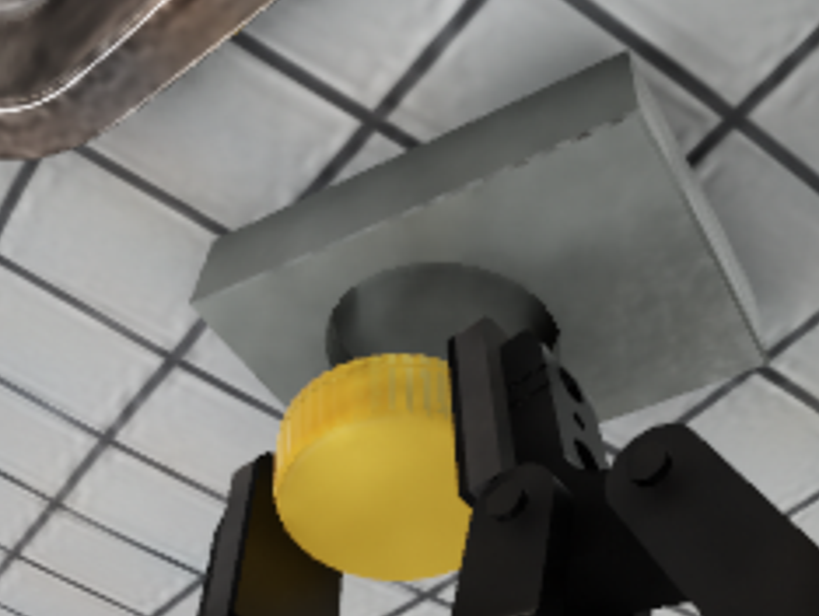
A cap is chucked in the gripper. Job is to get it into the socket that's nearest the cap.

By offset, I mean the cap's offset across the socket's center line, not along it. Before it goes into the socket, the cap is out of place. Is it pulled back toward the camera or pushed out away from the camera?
Pushed out
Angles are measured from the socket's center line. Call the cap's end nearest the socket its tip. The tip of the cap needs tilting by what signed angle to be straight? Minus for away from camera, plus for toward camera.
+9°
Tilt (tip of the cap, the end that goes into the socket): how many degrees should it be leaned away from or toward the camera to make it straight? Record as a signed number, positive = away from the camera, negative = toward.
-9°
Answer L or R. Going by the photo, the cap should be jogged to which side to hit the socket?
R
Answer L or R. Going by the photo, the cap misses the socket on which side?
L
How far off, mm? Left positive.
6 mm
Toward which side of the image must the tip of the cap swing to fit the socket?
Right
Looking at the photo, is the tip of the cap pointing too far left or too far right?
It's pointing too far left.
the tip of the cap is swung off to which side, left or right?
left
